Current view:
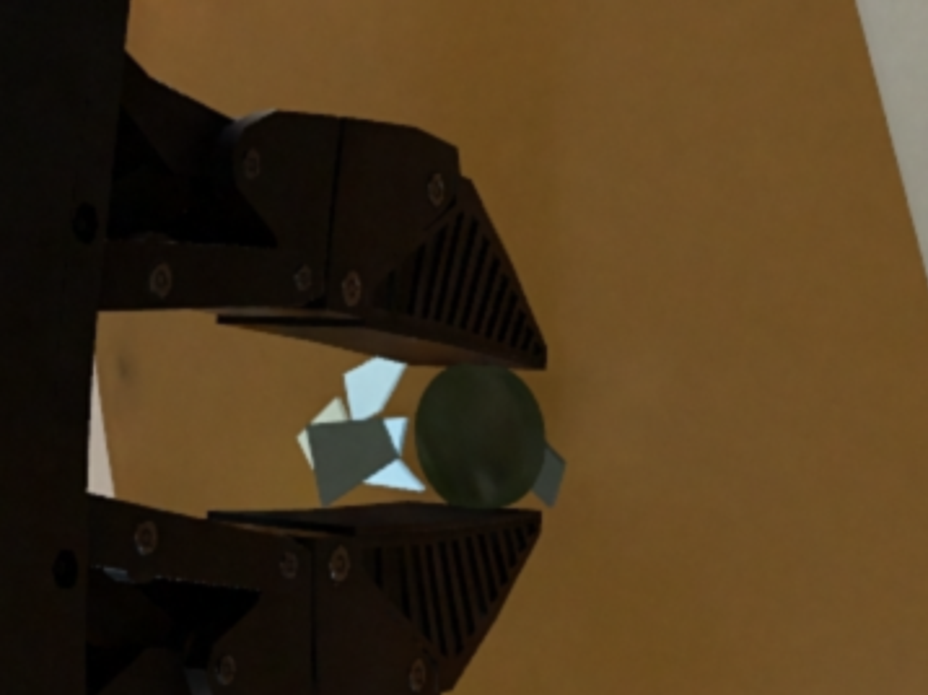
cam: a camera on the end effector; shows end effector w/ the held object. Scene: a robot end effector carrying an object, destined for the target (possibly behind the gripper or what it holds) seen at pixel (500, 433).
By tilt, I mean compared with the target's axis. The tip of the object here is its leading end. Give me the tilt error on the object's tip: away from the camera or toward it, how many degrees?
Toward the camera, 10°
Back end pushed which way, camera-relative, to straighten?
Toward the camera.
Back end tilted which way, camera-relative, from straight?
Away from the camera.
